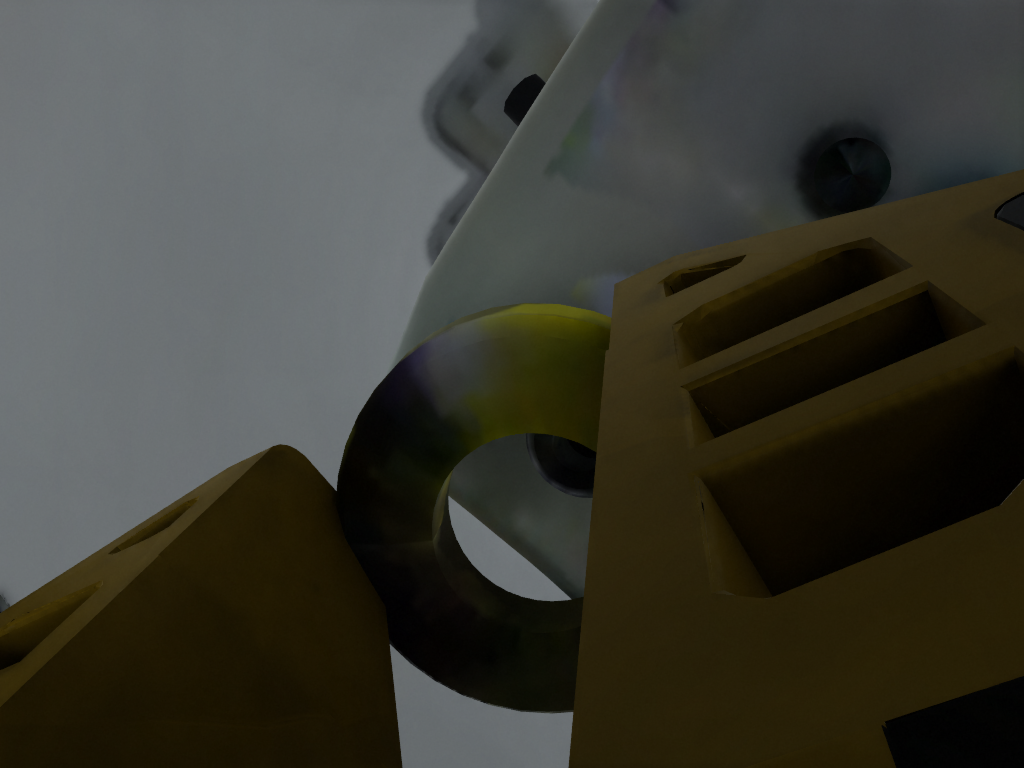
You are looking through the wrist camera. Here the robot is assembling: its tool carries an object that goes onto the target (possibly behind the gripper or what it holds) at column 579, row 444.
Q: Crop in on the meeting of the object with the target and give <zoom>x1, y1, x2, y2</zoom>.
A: <zoom>260, 198, 830, 768</zoom>
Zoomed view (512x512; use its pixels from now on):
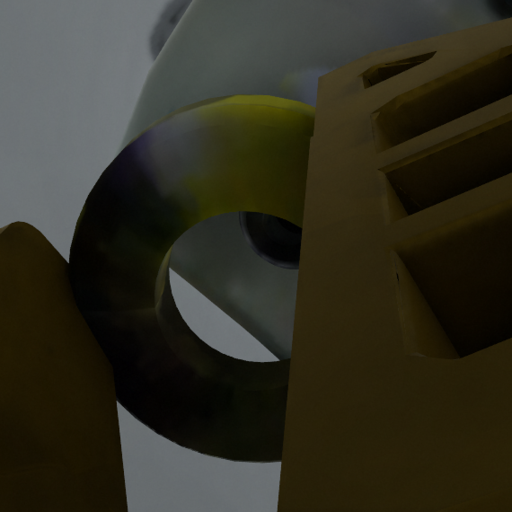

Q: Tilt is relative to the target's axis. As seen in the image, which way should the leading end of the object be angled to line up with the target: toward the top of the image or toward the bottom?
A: bottom

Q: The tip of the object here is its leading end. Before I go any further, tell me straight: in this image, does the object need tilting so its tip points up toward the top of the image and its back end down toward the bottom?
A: No

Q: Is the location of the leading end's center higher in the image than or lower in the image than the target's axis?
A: lower

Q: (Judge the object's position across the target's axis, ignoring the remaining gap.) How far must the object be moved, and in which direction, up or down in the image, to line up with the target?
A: 2.2 mm up

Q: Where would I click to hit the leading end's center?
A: x=253, y=278

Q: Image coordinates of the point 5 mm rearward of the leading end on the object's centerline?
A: x=246, y=301

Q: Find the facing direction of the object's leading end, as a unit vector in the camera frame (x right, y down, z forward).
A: [0.14, -0.32, 0.94]

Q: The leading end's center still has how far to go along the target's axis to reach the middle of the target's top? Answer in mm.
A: 15.3 mm

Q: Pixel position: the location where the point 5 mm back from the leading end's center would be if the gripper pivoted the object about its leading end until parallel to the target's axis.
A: x=242, y=293

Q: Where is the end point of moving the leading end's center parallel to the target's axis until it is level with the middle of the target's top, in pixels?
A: x=280, y=240
